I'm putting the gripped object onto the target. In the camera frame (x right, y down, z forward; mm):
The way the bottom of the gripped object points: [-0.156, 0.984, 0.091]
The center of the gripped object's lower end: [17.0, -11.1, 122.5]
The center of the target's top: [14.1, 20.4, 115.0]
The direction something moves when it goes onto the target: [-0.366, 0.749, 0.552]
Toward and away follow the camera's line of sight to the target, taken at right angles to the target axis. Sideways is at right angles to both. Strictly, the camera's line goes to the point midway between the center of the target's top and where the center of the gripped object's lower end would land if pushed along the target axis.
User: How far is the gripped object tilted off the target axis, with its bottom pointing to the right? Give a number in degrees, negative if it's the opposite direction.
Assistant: 21

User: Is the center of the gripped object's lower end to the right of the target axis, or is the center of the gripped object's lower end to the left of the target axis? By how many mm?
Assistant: 14.6 mm left

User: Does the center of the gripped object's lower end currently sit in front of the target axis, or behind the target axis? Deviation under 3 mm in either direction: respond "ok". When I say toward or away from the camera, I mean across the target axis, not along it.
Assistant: behind

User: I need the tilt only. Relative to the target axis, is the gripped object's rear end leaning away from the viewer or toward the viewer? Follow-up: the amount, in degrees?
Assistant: 25 deg away
